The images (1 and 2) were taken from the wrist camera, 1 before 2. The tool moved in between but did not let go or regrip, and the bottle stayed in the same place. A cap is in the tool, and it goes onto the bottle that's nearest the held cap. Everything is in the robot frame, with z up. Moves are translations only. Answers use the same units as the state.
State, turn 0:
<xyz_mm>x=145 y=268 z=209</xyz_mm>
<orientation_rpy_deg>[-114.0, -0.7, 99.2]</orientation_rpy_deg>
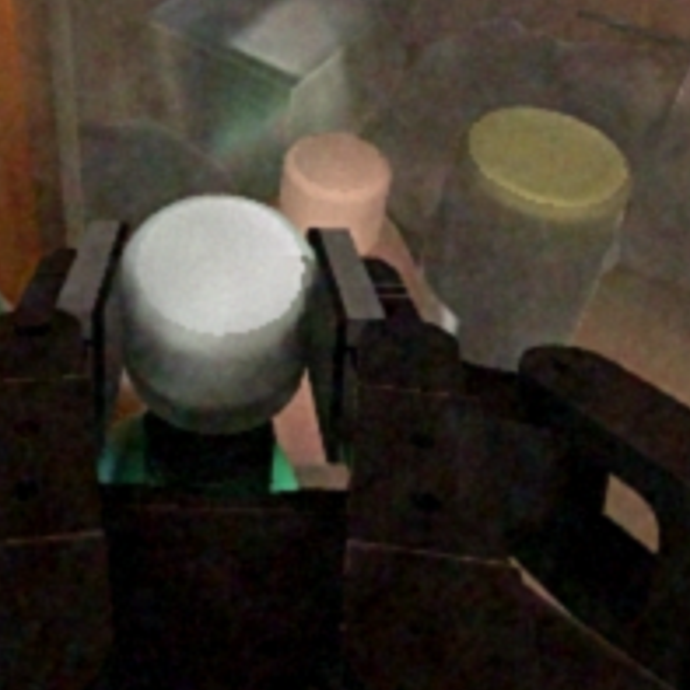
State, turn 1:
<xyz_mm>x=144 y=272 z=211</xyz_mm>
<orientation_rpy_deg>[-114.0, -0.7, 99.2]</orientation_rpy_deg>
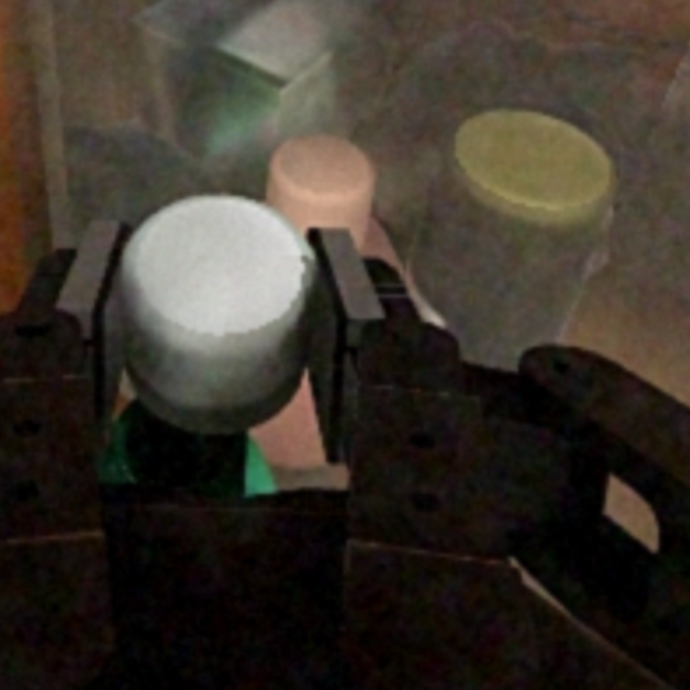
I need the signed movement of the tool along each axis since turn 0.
x=-1 y=4 z=2
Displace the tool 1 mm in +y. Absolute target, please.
x=144 y=273 z=211
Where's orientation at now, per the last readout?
[-114.0, -0.7, 99.2]
